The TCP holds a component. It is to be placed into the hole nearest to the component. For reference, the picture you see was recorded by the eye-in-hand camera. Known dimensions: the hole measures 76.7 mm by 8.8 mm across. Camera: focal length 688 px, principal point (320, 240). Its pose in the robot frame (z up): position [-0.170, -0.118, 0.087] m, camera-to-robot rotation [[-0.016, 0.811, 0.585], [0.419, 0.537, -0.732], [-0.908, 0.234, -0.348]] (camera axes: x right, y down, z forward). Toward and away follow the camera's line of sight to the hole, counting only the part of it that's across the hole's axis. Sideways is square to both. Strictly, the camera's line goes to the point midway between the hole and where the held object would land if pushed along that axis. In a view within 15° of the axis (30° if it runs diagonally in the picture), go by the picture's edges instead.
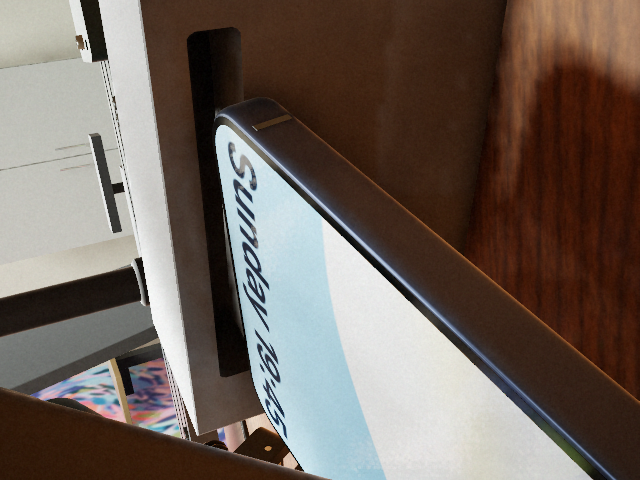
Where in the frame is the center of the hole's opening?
(228, 231)
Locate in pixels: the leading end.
(250, 264)
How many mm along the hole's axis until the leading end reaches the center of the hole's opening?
4.6 mm
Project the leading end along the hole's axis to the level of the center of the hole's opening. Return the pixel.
(242, 251)
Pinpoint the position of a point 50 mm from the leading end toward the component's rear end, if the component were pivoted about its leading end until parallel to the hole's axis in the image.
(377, 471)
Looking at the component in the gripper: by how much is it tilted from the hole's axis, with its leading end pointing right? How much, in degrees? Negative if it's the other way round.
-6
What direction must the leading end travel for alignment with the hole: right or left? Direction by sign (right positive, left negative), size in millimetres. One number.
-0.3
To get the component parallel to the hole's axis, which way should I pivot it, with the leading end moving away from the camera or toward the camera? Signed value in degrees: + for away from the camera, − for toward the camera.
4
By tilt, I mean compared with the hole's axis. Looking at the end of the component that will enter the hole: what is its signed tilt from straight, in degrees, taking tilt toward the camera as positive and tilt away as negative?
4°
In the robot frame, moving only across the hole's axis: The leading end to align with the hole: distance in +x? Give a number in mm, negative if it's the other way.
-5.5
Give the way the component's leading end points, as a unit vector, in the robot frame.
[-0.03, -0.99, 0.12]
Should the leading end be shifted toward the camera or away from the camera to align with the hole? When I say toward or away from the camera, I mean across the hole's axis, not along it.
toward
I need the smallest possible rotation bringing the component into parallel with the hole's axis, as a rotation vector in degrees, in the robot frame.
[7, 0, 2]
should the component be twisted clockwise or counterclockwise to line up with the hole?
clockwise
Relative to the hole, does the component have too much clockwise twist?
No.
